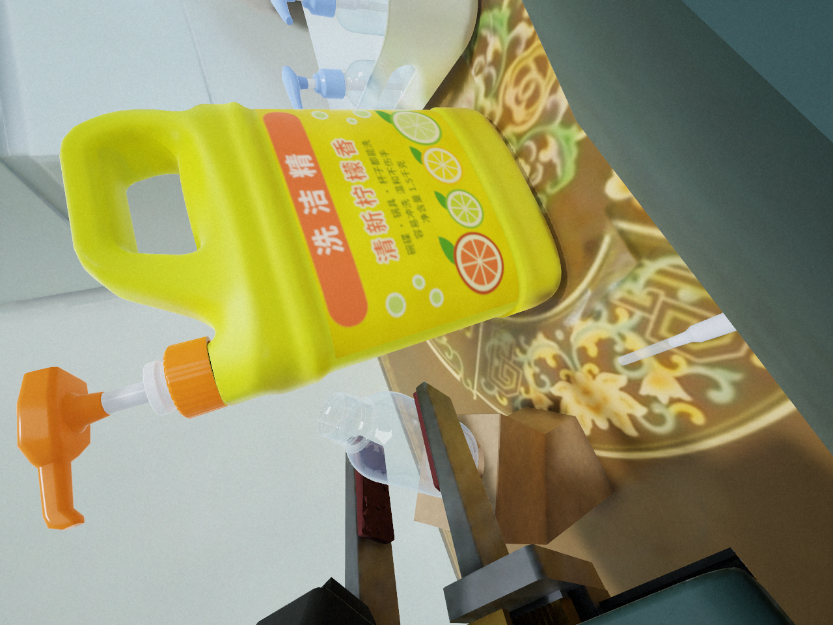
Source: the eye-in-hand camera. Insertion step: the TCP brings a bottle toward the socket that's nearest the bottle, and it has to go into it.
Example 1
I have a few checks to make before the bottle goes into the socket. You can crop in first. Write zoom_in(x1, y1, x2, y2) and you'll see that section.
zoom_in(260, 225, 660, 625)
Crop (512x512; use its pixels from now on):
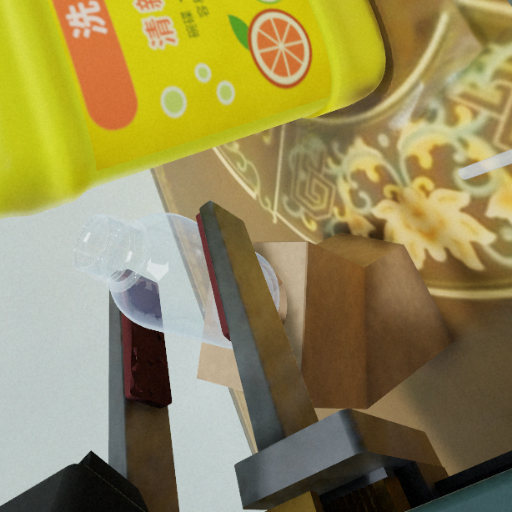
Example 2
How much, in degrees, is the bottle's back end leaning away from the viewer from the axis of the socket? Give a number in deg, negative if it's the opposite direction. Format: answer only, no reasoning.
-1.0
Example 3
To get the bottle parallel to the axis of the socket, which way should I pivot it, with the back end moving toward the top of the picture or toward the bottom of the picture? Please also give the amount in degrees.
down, 3.1 degrees
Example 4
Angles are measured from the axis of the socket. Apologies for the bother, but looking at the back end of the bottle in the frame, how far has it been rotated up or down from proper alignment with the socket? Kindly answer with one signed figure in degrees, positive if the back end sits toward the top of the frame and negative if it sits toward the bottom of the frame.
+3.1°
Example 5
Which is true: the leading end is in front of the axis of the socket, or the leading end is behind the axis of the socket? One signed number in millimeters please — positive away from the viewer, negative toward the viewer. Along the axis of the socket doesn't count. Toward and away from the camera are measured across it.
-15.6
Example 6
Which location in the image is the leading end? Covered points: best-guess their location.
(243, 298)
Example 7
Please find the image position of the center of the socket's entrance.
(252, 305)
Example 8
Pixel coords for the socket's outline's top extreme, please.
(259, 263)
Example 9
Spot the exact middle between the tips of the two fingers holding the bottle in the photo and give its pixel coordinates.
(175, 250)
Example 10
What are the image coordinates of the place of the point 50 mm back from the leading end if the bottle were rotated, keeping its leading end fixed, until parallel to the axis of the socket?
(145, 272)
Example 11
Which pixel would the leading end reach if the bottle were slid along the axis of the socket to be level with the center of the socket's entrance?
(282, 309)
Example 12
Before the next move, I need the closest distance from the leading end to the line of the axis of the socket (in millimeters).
15.7 mm
